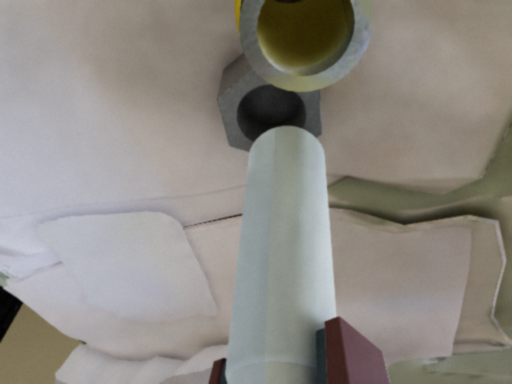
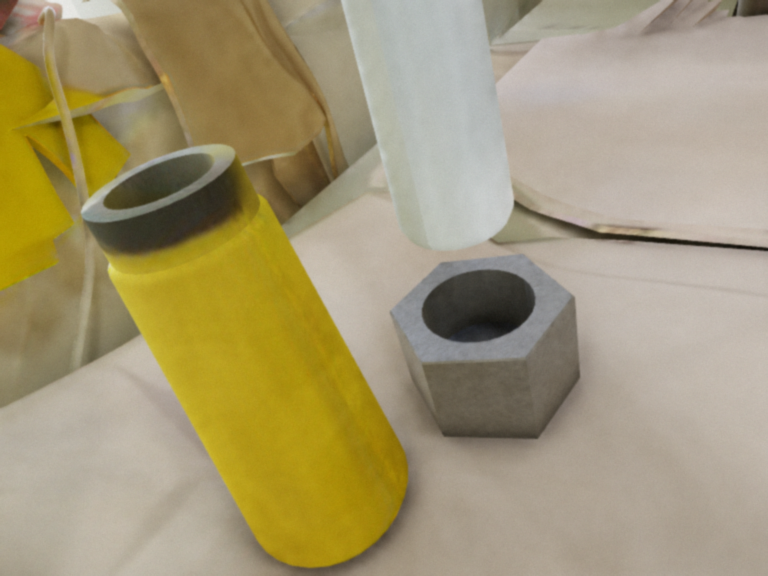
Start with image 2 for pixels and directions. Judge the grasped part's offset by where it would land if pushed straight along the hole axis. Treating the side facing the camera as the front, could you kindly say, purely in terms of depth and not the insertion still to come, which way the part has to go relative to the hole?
Toward the front
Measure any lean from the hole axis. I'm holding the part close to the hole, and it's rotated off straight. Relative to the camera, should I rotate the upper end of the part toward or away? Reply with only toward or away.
away
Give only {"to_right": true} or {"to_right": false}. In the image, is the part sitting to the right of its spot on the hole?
{"to_right": false}
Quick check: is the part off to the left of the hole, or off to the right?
It's off to the left.
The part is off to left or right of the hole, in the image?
Left
